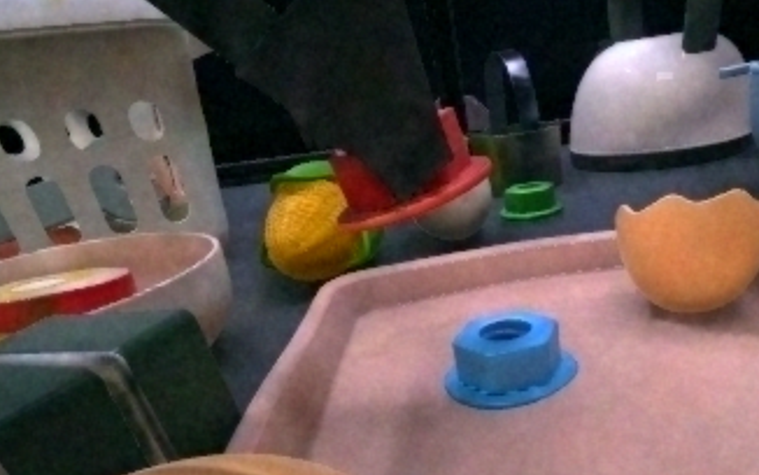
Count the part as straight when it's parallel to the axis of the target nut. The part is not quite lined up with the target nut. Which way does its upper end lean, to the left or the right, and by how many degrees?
To the left, 11°

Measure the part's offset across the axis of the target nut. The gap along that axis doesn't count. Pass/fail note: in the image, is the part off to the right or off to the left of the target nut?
Off to the left

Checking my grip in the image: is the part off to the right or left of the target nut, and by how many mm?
Left, 15.1 mm

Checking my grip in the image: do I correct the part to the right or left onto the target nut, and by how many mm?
Right, 15.1 mm
